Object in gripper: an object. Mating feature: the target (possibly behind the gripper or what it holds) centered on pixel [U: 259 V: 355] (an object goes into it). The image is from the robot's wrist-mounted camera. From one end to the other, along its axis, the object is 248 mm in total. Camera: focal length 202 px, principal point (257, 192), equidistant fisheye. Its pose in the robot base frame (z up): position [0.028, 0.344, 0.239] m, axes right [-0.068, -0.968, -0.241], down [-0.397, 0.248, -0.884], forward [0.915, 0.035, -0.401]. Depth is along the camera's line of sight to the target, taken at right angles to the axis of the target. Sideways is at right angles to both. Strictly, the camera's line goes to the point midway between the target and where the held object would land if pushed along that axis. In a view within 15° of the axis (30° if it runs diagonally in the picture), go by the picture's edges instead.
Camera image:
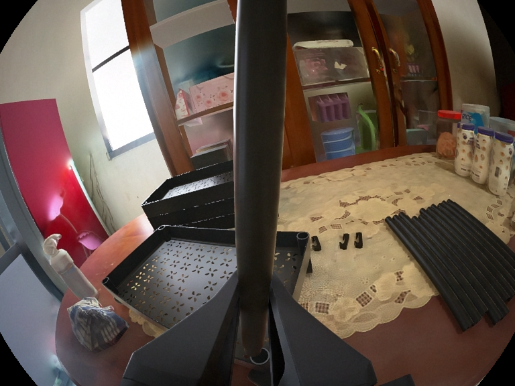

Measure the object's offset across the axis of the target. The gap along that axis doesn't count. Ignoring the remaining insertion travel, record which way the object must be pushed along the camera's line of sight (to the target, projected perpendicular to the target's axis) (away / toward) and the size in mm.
Toward, 3 mm

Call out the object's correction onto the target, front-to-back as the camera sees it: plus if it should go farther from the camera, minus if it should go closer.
-3 mm

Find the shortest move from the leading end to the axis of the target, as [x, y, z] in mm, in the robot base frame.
[-2.2, -3.0, 0.0]

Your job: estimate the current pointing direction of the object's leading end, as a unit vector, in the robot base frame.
[0.00, 0.27, -0.96]

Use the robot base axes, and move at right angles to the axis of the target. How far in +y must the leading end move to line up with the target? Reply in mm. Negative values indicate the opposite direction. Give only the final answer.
-3

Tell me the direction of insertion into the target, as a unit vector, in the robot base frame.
[0.00, 0.00, -1.00]

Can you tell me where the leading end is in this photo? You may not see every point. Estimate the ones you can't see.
(252, 350)

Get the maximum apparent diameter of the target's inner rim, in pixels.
16

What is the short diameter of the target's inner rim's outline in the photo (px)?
14

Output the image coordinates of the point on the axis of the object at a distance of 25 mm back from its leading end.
(253, 338)

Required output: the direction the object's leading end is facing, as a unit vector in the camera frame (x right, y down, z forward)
[-0.03, 0.92, 0.39]

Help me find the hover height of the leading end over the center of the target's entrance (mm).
11

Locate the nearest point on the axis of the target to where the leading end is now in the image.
(256, 351)

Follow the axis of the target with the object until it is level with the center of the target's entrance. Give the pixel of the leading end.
(256, 354)
